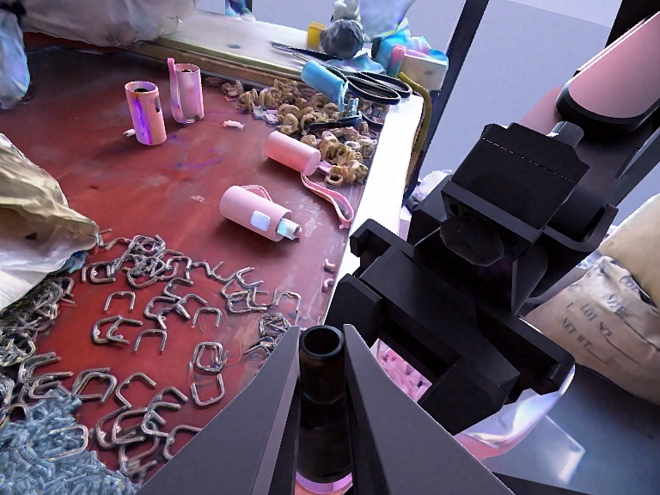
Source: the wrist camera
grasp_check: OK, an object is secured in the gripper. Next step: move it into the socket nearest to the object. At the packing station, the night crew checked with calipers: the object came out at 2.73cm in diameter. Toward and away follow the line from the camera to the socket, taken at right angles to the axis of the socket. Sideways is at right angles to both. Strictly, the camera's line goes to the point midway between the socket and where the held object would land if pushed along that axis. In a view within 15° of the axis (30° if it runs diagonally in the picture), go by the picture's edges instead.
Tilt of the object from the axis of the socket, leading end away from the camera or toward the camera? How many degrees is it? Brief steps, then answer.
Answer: Leading end at [324, 444]
50 mm back along its center line: [321, 347]
If it were straight, that would be at [353, 386]
The difference has a component of 20.8 px away from the camera
At about 3.25 px/mm, that's 20.8 / 3.25 = 6.4 mm
Its rear end leans asin(6.4 / 50) = 7° that way, so its leading end points toward the camera
=> toward, 7°

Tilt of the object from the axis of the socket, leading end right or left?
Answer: right
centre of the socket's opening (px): [323, 448]
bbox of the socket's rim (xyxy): [287, 410, 359, 492]
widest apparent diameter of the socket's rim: 82 px
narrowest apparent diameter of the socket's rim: 72 px
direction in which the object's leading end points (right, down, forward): [0.01, 0.86, 0.51]
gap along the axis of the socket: 5.1 mm
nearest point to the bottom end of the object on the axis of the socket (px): [325, 444]
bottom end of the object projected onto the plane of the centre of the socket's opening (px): [322, 448]
